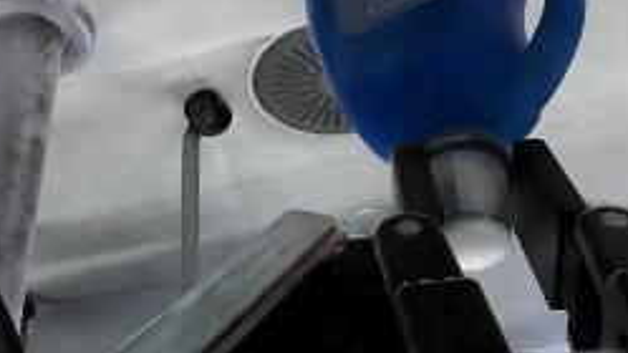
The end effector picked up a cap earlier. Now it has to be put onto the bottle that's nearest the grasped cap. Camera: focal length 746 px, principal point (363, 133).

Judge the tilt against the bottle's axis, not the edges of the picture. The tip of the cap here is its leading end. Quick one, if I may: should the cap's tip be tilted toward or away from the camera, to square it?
Toward

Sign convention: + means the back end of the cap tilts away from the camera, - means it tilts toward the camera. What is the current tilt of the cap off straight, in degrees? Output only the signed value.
-12.3

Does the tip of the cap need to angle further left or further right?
Further left

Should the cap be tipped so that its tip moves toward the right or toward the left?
Its tip should move toward the left.

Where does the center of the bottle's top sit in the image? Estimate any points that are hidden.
(456, 152)

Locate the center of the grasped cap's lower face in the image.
(459, 167)

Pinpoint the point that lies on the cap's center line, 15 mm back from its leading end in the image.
(465, 214)

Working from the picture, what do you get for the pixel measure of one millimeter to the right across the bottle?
4.1

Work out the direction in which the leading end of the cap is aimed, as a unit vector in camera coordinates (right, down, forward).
[0.01, -0.67, 0.75]

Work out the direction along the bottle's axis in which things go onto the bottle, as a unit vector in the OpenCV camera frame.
[-0.11, -0.79, 0.60]

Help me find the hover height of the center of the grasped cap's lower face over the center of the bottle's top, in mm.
4.9 mm

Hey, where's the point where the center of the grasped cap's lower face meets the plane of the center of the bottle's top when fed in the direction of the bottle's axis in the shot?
(455, 150)

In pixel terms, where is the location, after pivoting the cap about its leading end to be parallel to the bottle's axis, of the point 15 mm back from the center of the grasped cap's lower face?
(471, 221)
